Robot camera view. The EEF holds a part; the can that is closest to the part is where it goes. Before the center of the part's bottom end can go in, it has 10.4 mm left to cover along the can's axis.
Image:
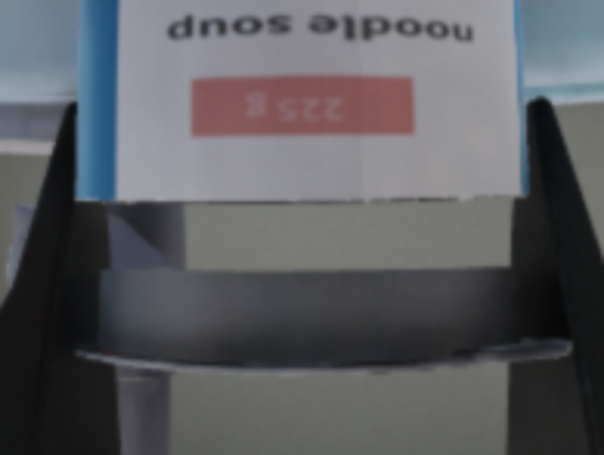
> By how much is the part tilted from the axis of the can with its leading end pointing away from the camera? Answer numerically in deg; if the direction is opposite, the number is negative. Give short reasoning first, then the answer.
If it were straight, the part would be seen about 94° from end-on
It's seen about 89° from end-on
Its tail end leans 94 - 89 = 5° towards the camera, so its leading end points away from the camera
Final answer: +5
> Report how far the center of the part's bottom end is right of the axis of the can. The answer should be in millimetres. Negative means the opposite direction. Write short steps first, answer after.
Leading end at (309, 273), can at (302, 202)
Gap along the axis ≈ 10.4 mm
Pushed straight in, it lands at (308, 202)
Its miss has a component of 6.0 px right
Scale that way ≈ 7.11 px/mm
Offset = 6.0 / 7.11 = 0.8 mm
Final answer: +0.8
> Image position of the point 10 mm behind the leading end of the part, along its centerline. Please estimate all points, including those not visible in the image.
(310, 342)
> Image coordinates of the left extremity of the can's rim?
(88, 200)
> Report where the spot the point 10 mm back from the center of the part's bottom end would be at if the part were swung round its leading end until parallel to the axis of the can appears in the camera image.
(310, 342)
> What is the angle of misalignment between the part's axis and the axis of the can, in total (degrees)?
5
